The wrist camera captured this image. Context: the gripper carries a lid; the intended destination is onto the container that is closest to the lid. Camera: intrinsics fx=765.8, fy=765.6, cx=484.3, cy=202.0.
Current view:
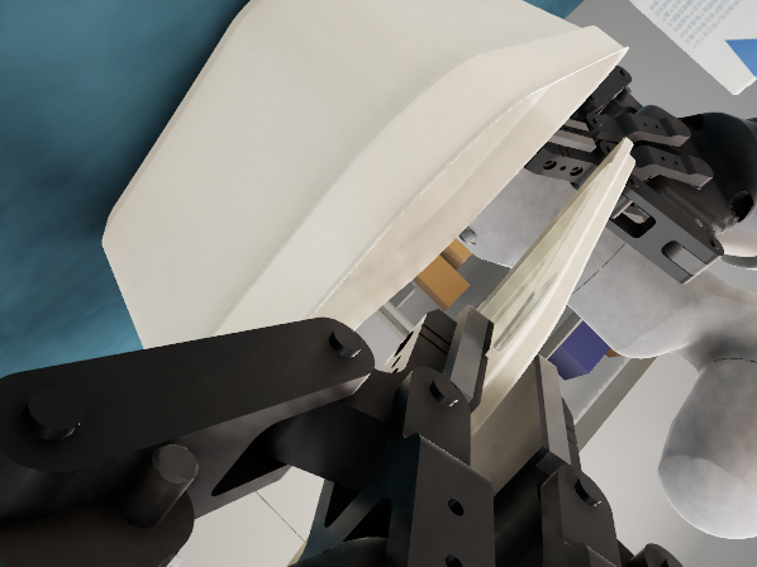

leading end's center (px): (474, 330)
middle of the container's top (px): (452, 216)
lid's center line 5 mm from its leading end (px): (486, 340)
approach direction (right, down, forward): [-0.71, -0.70, 0.06]
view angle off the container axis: 86°
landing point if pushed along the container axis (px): (407, 264)
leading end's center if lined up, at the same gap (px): (520, 283)

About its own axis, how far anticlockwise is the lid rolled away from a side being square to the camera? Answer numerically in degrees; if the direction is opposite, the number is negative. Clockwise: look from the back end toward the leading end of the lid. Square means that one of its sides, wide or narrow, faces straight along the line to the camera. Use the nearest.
32

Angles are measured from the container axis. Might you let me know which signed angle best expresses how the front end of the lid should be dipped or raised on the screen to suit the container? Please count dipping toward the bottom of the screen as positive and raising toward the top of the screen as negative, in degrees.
-5°

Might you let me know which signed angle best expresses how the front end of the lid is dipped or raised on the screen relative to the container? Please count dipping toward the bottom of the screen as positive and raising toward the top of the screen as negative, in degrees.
+5°

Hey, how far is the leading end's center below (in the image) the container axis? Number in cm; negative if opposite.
2.09

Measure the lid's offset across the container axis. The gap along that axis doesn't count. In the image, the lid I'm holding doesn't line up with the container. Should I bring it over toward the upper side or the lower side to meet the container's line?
upper

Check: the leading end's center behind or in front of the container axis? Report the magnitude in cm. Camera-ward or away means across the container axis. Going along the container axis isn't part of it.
Can't tell exactly from this view: somewhere between 0.90 cm in front and 1.10 cm behind. I'd look again from closer, or from another side.
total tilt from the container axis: 5°
